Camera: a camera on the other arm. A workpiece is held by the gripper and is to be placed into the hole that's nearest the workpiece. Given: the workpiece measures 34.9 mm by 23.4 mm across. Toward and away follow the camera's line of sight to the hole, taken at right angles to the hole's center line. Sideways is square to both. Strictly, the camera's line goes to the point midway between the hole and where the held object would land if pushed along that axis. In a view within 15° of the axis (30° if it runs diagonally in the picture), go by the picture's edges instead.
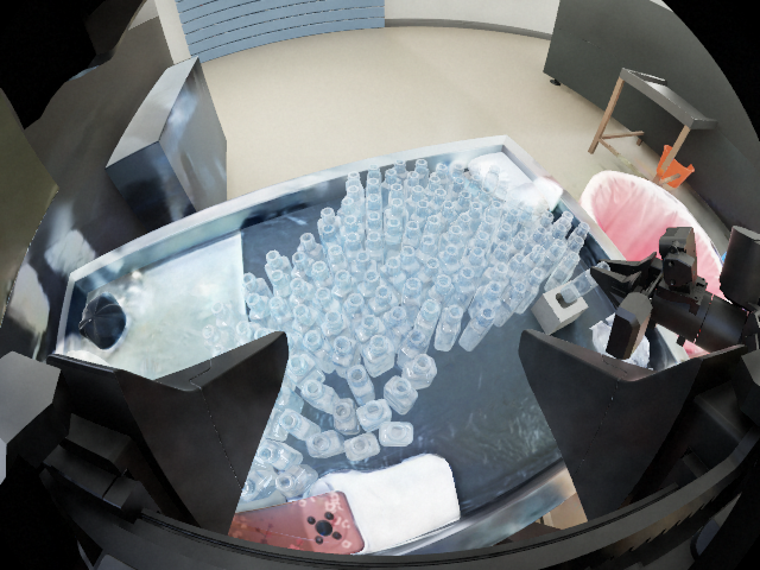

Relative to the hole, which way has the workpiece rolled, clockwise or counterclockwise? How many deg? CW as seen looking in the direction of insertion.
counterclockwise, 0.7 degrees
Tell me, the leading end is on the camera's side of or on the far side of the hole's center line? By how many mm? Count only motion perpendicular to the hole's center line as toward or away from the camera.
Can't tell exactly from this view: somewhere between 3.0 mm to the far side and 13.0 mm to the far side. A closer look or another angle would help.
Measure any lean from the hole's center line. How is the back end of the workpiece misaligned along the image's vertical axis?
Tilted down
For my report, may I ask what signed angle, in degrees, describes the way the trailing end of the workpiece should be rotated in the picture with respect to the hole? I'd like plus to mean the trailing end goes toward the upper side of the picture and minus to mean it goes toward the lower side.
+9.4°
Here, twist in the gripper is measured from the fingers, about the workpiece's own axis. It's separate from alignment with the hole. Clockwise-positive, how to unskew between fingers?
-9.9°
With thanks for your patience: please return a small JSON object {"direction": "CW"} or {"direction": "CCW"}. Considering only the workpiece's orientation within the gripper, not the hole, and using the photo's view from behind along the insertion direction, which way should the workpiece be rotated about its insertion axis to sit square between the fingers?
{"direction": "CCW"}
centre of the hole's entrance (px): (566, 298)
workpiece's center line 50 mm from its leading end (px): (590, 278)
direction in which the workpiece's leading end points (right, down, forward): [-0.07, 0.41, 0.91]
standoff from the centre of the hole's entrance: 5.2 mm
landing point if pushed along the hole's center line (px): (568, 295)
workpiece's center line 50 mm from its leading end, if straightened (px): (587, 274)
